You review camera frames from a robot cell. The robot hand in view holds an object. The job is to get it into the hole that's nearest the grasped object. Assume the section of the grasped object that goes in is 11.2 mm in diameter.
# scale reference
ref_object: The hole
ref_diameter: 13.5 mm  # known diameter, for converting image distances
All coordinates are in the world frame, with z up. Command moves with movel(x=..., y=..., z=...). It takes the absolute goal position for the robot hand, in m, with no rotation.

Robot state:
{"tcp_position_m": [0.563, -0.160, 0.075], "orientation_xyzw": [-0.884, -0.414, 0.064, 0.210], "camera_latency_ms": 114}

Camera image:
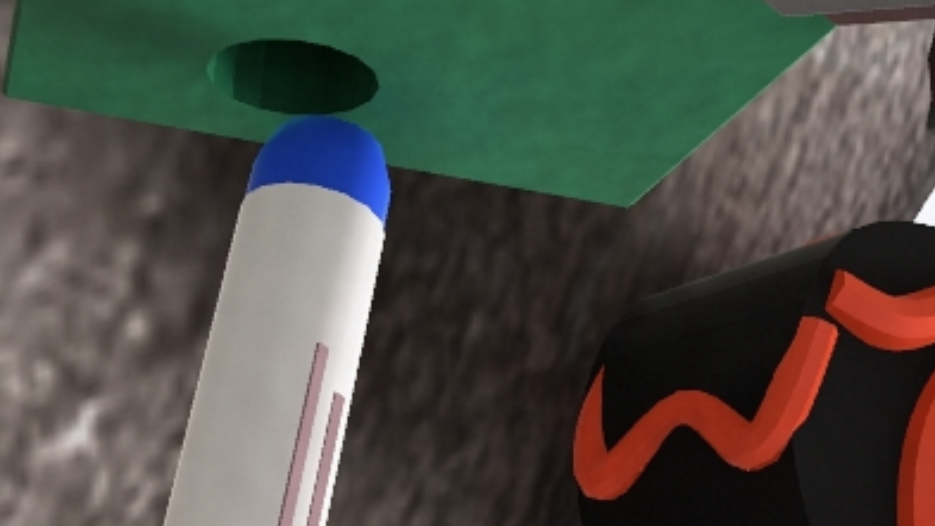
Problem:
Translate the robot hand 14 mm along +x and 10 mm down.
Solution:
movel(x=0.577, y=-0.160, z=0.065)
